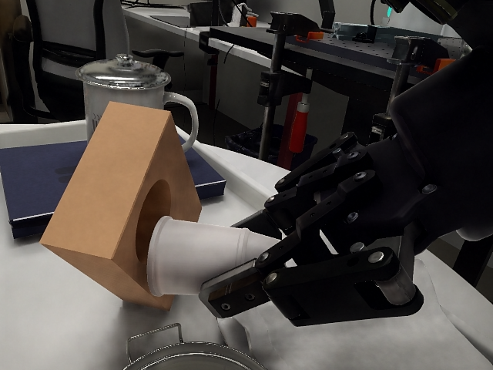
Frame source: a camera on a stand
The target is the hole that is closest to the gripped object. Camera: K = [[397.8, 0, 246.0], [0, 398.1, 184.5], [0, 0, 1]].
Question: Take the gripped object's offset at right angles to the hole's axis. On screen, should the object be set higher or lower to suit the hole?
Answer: higher

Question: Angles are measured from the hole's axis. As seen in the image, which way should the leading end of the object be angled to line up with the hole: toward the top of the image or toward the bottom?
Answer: top

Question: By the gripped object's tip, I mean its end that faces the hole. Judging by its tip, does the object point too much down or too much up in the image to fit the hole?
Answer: down

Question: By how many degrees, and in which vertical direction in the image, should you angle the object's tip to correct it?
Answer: 7.2° up

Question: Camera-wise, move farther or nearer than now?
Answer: Nearer

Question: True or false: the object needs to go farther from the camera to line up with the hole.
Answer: False
